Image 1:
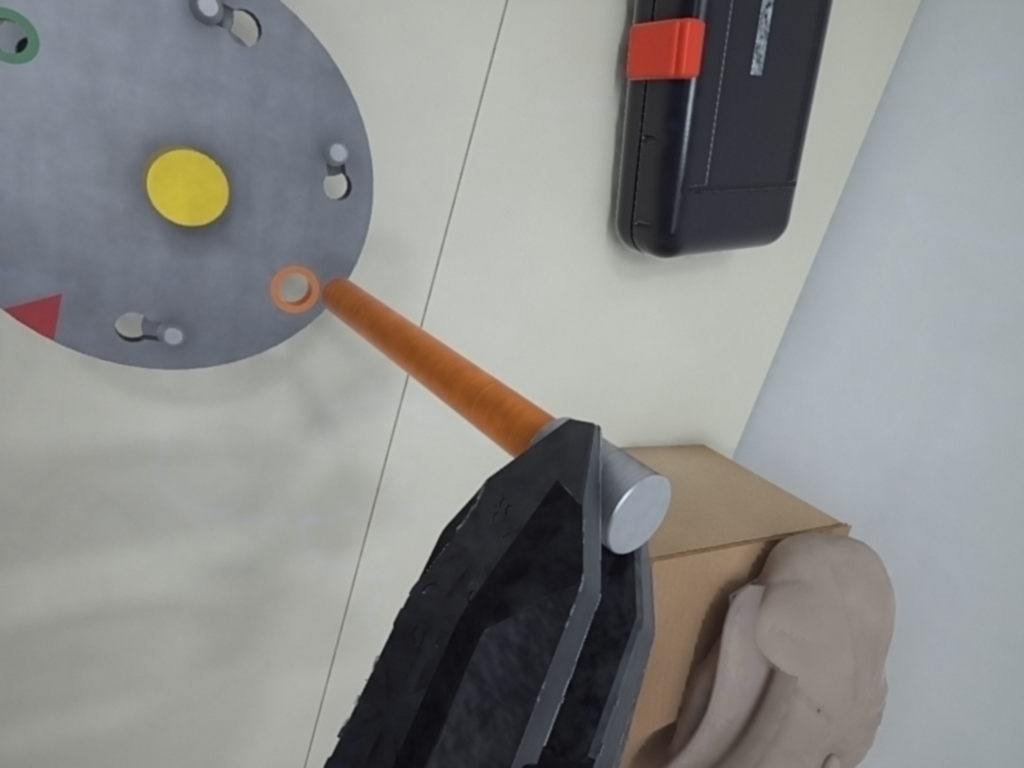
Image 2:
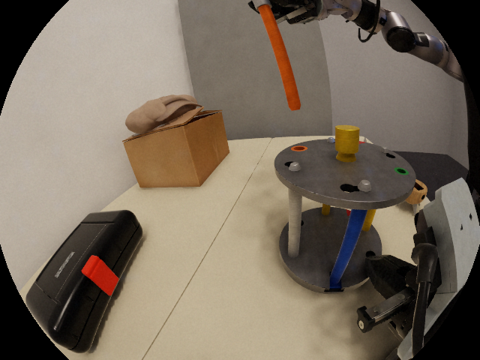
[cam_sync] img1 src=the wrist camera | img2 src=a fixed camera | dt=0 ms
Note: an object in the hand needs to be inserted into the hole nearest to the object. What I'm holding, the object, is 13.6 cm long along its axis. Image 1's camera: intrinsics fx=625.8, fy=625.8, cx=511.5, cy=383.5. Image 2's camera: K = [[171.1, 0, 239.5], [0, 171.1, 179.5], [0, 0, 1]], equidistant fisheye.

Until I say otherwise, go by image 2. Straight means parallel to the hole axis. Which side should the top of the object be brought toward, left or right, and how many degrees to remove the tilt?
Right, 6°
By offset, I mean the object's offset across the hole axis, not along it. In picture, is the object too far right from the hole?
No
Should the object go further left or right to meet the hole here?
right
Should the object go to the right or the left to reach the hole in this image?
The right
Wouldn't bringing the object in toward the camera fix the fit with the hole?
No
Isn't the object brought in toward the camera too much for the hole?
Yes
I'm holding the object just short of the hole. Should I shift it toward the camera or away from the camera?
I should shift it away from the camera.
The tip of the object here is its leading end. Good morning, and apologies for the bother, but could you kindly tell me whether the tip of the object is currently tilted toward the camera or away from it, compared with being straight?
Toward
